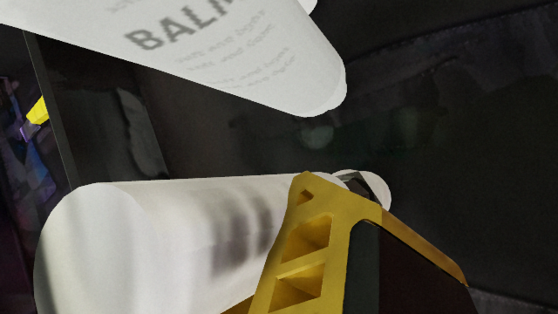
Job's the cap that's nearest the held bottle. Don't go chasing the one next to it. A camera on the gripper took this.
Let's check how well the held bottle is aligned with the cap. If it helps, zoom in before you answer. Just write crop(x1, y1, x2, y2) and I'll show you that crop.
crop(260, 120, 410, 270)
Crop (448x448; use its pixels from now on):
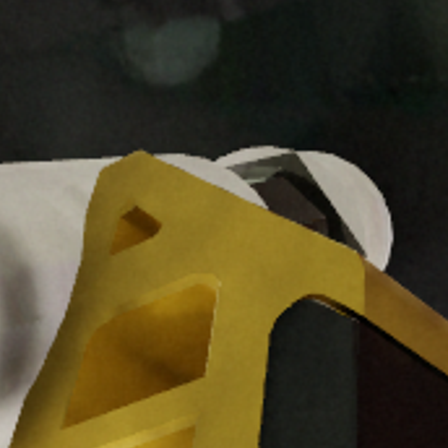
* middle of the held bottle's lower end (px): (262, 247)
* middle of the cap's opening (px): (266, 246)
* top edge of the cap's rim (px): (265, 166)
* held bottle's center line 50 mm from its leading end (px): (44, 314)
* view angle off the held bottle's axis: 23.0 degrees
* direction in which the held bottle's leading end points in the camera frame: [0.50, -0.03, 0.86]

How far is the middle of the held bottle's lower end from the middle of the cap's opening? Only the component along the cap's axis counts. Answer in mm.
Unclear when looking along the axis: roughly 0 to 4 mm. A side view would help.
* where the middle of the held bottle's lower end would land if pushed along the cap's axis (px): (266, 246)
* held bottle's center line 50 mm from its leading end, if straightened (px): (119, 284)
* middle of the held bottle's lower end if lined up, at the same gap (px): (262, 247)

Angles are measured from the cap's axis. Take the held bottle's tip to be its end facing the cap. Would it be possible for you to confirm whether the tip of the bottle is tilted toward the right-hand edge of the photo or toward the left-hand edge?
It is tilted toward the right-hand edge.

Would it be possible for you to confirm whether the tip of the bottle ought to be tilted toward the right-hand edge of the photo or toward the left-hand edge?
It ought to be tilted toward the left-hand edge.

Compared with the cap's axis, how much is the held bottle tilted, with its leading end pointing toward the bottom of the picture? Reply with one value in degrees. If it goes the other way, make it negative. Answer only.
-3.3

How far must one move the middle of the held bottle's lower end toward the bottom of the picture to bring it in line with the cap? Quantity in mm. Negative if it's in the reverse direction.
0

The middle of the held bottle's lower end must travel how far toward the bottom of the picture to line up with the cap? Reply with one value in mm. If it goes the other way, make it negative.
0
